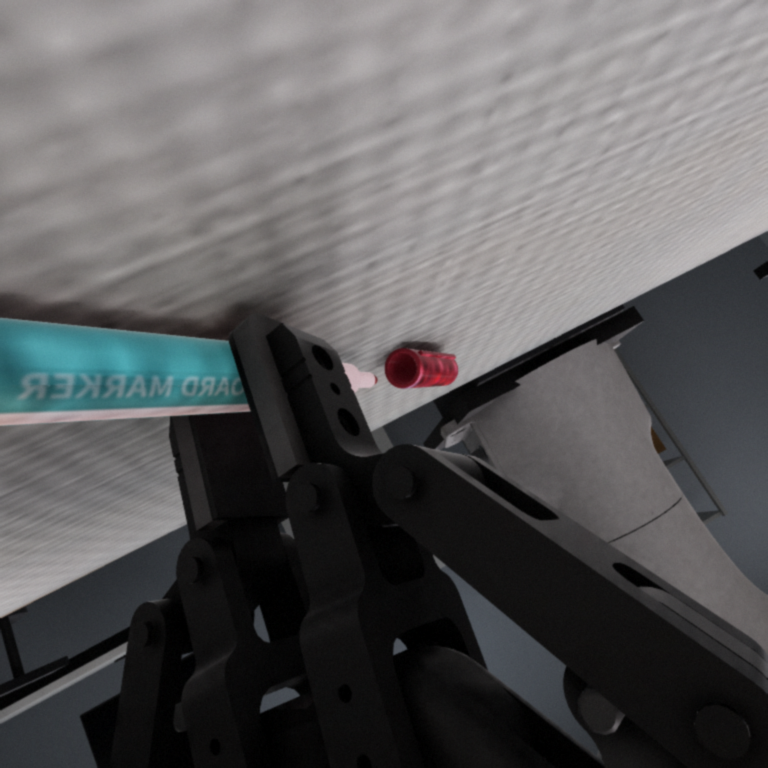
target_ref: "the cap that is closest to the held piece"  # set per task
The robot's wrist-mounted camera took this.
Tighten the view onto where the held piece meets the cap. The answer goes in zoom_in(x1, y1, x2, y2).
zoom_in(300, 300, 420, 420)
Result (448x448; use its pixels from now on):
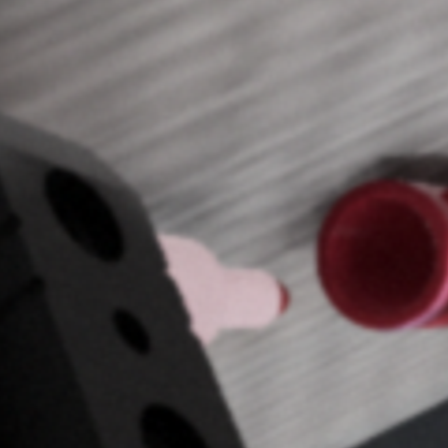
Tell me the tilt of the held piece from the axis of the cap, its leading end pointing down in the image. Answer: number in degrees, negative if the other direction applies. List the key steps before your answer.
Leading end at x=280, y=299
10 mm back along its center line: x=228, y=298
If it were straight, that would be at x=228, y=299
The difference has a component of 1.3 px up in the image
At about 11.41 px/mm, that's 1.3 / 11.41 = 0.1 mm
Its rear end leans asin(0.1 / 10) = 1° that way, so its leading end points down in the image
So: +1
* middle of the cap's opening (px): x=381, y=255
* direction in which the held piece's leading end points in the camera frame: [0.45, 0.00, 0.89]
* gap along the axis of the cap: 22.7 mm
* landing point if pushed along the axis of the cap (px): x=383, y=298
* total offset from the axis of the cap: 4.5 mm
